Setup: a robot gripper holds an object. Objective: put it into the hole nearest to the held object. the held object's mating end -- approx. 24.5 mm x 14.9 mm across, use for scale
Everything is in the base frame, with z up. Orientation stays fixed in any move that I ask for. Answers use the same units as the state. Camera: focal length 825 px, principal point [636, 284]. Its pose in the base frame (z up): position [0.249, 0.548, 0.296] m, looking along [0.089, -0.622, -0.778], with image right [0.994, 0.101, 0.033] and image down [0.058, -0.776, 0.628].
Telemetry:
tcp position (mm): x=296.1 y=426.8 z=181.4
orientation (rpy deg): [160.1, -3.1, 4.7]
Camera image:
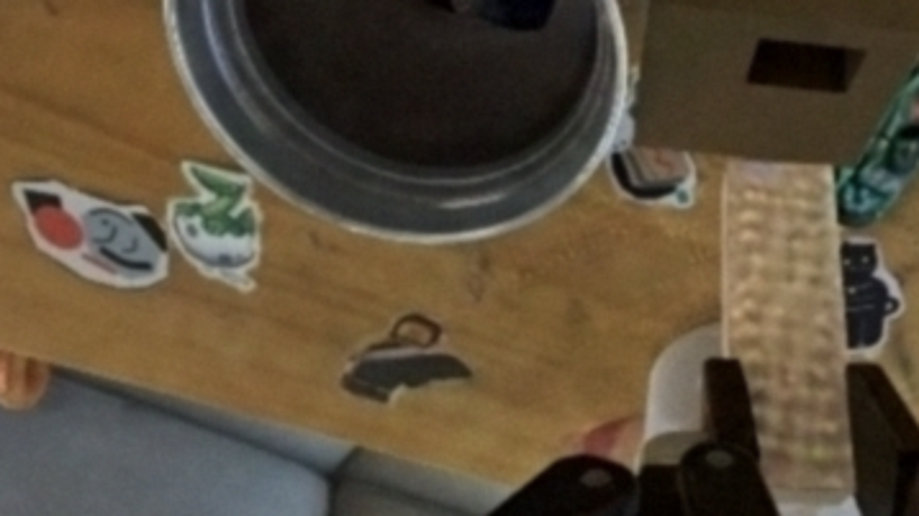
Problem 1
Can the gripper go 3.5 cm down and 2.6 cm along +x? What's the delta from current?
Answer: x=26.0 y=0.0 z=-35.0
